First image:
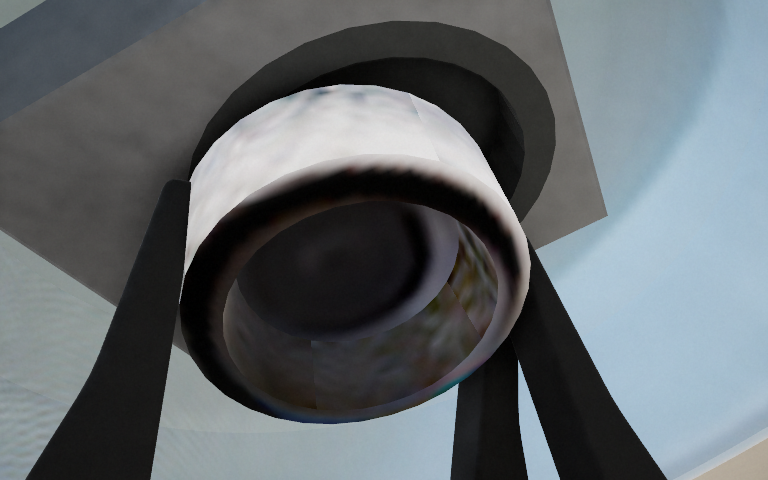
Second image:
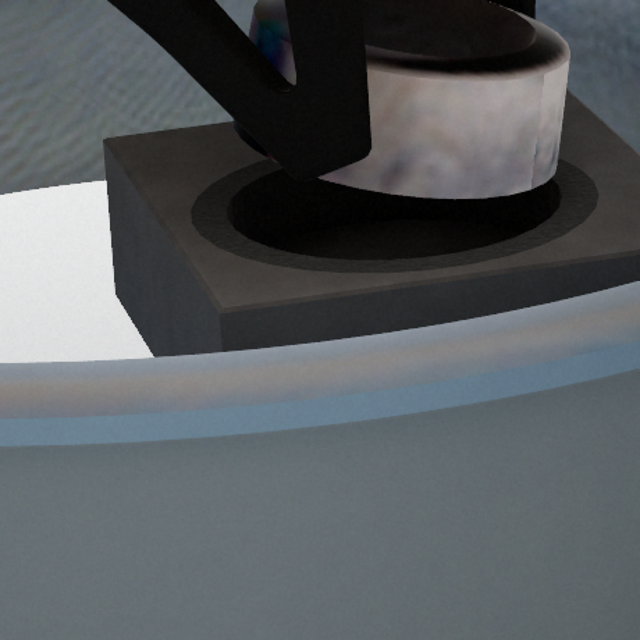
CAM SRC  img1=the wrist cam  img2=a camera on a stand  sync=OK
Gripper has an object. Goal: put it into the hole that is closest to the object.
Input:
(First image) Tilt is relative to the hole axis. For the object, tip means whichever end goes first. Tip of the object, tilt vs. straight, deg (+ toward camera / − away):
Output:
-11°

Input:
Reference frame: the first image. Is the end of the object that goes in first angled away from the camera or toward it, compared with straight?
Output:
away

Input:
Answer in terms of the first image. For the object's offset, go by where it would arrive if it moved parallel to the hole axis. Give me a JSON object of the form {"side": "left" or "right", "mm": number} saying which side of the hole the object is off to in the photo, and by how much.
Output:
{"side": "left", "mm": 8.5}
